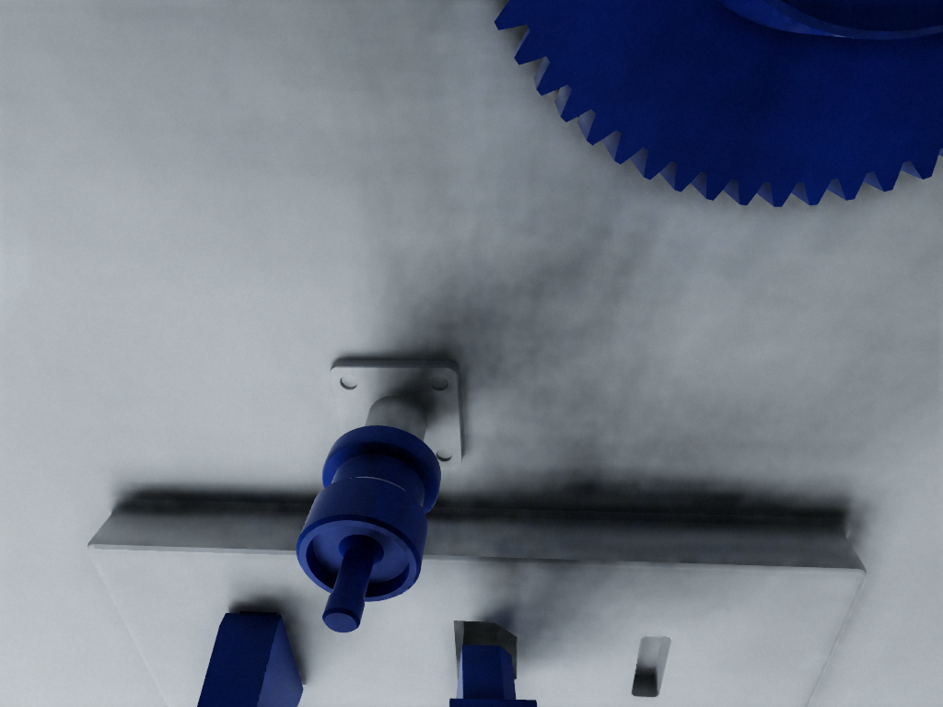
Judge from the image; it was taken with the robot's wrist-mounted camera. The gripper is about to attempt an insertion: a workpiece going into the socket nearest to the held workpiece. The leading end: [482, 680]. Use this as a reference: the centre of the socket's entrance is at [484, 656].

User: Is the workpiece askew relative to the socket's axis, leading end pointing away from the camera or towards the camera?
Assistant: Away
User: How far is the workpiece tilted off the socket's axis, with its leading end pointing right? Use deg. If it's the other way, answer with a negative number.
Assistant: -6
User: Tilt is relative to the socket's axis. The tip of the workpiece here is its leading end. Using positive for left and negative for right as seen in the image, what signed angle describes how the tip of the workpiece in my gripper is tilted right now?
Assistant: 6°
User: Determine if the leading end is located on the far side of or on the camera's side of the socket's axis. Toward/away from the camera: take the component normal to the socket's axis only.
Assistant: Far side
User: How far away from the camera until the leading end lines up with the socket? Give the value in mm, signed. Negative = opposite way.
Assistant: -1
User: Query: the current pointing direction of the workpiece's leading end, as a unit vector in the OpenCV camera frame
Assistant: [-0.03, -0.43, 0.90]
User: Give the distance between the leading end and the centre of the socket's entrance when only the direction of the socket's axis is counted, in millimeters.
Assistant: 4
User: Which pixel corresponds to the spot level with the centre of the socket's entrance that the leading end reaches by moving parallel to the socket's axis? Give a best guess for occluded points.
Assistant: [483, 659]
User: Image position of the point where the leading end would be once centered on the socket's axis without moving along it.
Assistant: [482, 678]
